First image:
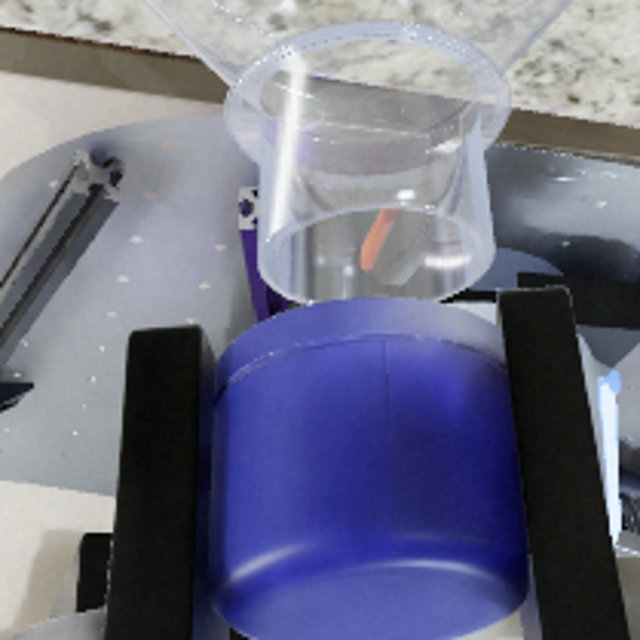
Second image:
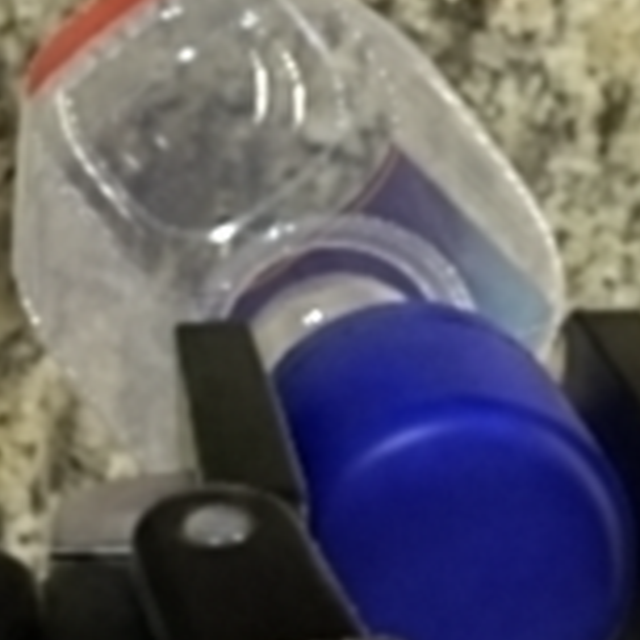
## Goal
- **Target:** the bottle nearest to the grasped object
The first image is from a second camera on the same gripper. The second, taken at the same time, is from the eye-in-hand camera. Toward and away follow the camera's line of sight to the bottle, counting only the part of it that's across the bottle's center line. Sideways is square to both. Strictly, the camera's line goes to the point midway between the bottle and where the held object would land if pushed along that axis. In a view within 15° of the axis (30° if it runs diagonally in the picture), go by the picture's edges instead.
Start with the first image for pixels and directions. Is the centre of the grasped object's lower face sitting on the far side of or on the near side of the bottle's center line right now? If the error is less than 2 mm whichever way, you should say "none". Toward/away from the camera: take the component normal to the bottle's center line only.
none
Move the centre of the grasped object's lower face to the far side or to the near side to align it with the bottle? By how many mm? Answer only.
Near side, 1 mm
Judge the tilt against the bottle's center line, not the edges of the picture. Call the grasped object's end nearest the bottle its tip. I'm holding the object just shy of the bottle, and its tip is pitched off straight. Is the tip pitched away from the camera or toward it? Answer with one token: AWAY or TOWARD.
AWAY
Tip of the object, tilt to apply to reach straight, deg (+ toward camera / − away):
4°
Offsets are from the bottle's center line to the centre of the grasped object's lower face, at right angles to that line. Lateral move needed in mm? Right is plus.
2 mm
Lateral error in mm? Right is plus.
-2 mm
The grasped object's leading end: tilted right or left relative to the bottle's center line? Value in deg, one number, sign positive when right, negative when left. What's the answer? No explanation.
1
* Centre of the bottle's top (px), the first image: x=377, y=260
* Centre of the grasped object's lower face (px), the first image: x=368, y=371
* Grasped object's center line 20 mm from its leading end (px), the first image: x=374, y=573
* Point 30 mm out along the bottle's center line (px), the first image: x=393, y=551
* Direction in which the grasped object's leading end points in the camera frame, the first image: [-0.07, -0.76, 0.65]
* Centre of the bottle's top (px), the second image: x=363, y=423
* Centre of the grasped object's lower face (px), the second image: x=402, y=454
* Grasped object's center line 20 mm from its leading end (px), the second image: x=453, y=561
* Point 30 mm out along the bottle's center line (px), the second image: x=427, y=553
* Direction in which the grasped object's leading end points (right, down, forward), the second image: [-0.05, -0.22, 0.97]
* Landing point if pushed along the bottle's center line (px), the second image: x=378, y=409
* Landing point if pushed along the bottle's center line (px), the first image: x=363, y=267
